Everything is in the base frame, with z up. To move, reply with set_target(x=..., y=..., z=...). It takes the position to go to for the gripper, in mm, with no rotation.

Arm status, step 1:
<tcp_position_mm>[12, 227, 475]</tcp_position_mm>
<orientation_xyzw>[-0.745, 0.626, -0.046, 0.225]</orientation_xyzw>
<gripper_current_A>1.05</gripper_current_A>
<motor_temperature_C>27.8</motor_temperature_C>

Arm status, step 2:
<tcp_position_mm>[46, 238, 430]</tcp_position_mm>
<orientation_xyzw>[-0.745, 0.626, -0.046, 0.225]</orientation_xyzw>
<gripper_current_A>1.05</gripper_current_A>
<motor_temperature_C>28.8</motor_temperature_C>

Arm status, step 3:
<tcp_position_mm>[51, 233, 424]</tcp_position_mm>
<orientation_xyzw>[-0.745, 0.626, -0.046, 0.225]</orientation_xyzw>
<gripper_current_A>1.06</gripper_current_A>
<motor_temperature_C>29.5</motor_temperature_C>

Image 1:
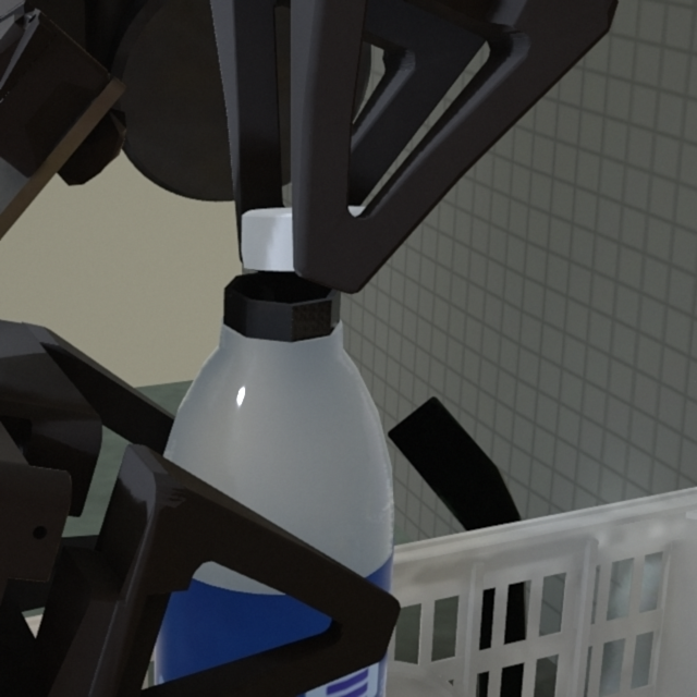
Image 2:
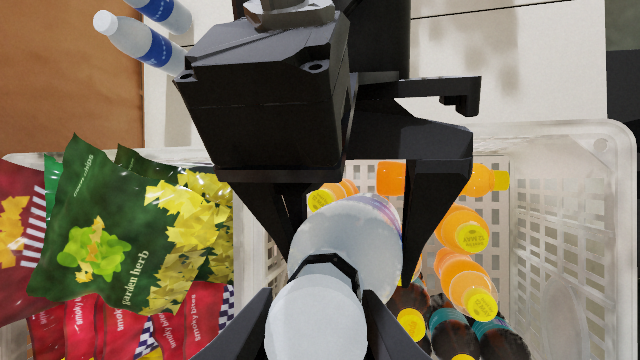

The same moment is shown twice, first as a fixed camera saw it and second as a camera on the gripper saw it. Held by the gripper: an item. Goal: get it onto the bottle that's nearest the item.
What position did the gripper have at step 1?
[12, 227, 475]
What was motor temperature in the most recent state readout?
29.5 C
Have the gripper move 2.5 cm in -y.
set_target(x=51, y=208, z=424)
